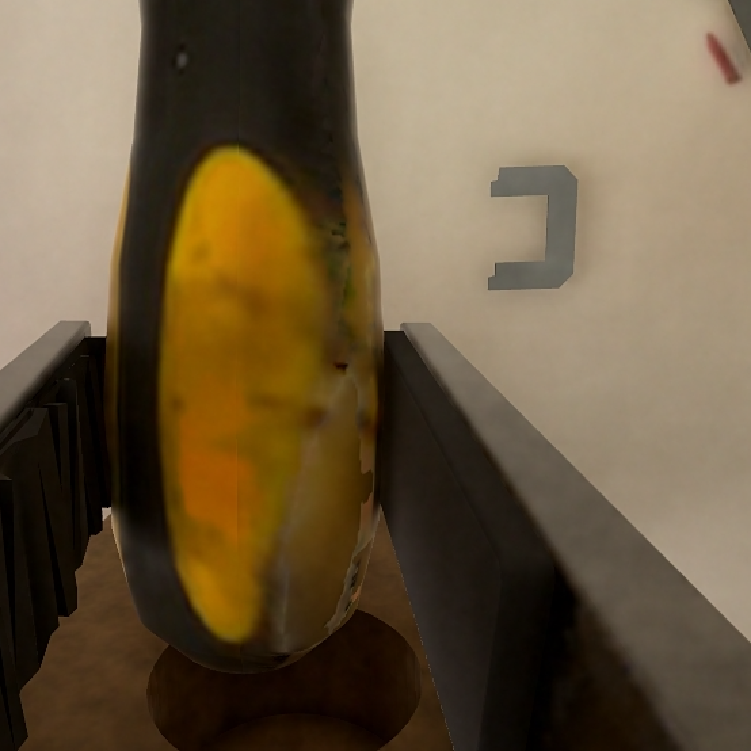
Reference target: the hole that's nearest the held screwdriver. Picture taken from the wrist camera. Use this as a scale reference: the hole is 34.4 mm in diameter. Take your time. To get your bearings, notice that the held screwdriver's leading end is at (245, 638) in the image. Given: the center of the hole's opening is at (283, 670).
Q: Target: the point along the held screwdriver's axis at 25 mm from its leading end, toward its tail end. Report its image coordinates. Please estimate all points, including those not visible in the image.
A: (247, 455)
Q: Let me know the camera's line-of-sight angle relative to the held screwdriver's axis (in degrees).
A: 58°
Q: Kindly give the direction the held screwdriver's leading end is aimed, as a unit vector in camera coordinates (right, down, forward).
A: [-0.02, 0.99, 0.16]
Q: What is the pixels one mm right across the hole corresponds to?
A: 7.9
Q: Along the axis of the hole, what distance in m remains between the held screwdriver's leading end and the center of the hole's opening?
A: 0.0024 m
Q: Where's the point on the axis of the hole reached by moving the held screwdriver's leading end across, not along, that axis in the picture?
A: (282, 653)
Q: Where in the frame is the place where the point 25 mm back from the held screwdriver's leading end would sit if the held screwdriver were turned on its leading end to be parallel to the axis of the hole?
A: (230, 457)
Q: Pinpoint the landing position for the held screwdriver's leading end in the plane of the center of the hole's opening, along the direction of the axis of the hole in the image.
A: (246, 655)
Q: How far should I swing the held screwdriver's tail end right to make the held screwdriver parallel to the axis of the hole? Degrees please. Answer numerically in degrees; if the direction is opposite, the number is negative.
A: -5
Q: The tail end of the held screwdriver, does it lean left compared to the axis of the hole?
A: no
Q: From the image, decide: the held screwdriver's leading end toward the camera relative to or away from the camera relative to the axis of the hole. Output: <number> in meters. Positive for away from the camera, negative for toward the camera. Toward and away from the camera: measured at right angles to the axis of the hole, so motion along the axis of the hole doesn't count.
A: 0.0039
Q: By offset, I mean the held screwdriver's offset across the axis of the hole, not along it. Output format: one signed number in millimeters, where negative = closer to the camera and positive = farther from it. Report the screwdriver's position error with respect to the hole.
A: 3.9
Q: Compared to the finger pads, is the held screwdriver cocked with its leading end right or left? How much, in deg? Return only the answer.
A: left, 1°
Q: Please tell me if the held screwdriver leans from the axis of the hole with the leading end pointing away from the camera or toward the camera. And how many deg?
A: toward, 1°
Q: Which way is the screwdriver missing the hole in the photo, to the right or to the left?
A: It's missing it to the left.
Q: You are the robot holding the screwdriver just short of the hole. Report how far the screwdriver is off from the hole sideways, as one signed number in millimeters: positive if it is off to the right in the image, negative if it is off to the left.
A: -4.7 mm
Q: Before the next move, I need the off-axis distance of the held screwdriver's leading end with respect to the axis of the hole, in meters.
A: 0.0061 m
